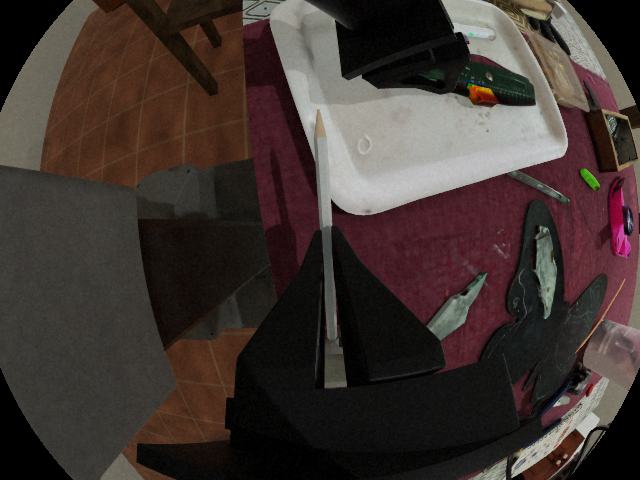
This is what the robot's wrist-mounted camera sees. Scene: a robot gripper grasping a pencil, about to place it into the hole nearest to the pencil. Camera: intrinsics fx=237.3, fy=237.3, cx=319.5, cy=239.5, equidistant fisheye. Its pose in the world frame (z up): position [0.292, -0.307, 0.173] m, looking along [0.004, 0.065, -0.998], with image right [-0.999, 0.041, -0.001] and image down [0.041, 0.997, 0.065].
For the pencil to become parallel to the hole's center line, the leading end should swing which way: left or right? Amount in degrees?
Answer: left, 1 degree
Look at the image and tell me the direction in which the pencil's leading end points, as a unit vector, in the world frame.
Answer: [-0.03, 0.97, -0.25]
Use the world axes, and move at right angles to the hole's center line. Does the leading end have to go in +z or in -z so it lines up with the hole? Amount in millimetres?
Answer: +z, 4.6 mm
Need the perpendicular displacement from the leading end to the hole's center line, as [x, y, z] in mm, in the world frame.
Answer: [-6.6, 1.1, 4.6]
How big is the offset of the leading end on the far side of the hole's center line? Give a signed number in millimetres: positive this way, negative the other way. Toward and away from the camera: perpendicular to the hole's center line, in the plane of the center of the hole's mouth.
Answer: 4.2
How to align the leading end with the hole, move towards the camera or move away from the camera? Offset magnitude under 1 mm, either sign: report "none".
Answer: towards
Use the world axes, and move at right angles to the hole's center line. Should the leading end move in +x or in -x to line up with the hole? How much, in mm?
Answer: -x, 6.6 mm
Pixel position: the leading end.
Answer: [332, 336]
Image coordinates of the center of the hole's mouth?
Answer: [343, 342]
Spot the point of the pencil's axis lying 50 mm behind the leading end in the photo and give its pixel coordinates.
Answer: [328, 264]
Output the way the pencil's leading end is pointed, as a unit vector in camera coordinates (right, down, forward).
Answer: [0.07, 0.95, 0.31]
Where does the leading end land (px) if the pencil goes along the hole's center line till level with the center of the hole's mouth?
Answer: [332, 337]
